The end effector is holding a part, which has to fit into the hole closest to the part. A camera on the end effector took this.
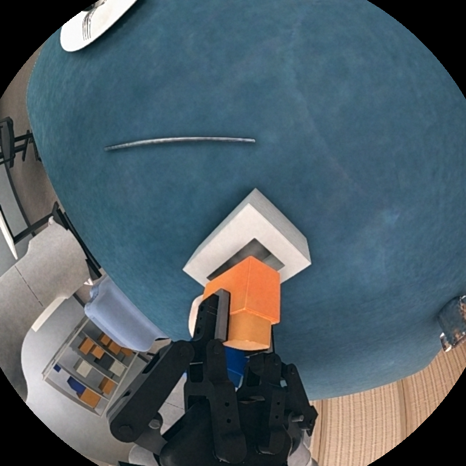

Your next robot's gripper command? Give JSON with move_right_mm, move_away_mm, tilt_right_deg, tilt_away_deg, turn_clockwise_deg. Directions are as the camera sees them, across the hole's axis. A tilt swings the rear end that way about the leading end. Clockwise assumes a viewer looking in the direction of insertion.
{"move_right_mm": 0.6, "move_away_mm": 0.2, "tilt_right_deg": -7, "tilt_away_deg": -14, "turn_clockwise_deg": 0}

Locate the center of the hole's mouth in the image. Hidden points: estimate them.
x=242, y=272

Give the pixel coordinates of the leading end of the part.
x=239, y=279

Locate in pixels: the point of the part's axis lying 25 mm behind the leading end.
x=235, y=307

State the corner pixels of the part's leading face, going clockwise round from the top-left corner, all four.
x=205, y=284, x=250, y=255, x=280, y=273, x=232, y=296

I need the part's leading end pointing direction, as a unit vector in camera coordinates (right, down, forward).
[0.14, -0.69, 0.71]

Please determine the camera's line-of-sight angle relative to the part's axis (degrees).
59

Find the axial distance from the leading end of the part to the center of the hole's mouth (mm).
9.7

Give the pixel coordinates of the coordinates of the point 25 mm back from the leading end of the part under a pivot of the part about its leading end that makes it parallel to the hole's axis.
x=232, y=302

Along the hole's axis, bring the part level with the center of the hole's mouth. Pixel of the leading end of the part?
x=242, y=272
